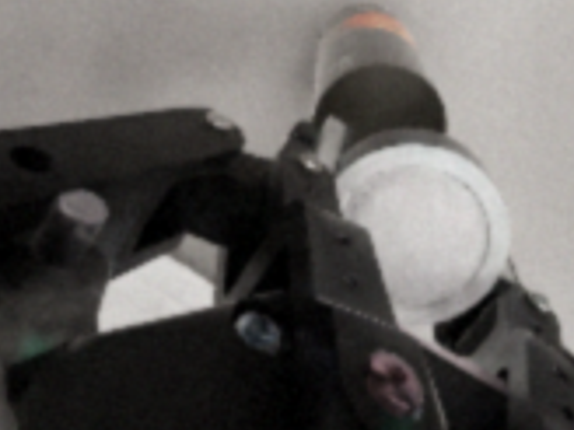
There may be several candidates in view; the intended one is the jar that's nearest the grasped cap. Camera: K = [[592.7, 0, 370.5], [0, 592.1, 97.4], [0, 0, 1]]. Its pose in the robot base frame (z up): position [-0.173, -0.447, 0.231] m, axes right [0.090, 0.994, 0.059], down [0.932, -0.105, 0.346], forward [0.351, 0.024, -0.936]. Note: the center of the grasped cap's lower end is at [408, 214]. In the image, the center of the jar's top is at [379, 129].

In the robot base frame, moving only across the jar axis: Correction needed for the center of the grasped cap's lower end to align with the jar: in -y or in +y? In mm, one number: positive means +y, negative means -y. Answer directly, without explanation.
-3
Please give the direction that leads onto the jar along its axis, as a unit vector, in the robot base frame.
[0.00, 0.00, -1.00]
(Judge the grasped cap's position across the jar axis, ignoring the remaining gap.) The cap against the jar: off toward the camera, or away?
away
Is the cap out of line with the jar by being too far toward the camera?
No
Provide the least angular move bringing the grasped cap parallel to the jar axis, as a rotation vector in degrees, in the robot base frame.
[-3, 8, 0]
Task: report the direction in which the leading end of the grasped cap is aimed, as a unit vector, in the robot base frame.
[0.13, 0.05, -0.99]
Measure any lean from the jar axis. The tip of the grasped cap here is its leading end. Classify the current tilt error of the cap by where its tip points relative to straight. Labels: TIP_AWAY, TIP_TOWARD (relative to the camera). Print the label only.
TIP_AWAY
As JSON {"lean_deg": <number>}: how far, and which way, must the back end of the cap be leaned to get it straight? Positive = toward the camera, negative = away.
{"lean_deg": -8}
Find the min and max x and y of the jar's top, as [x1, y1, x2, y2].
[311, 64, 446, 189]
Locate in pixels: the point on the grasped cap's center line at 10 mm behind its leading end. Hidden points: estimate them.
[410, 233]
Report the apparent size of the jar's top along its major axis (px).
135 px
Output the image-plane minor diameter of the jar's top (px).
123 px
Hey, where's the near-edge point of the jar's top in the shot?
[366, 65]
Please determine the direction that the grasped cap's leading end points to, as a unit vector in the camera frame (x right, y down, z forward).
[0.01, -0.22, 0.97]
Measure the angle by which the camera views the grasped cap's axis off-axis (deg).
24 degrees
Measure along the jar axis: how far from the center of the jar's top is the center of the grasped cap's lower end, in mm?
Unclear from this far: about 35 to 54 mm. A closer look would help.
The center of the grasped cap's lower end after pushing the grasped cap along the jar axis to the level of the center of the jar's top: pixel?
[390, 133]
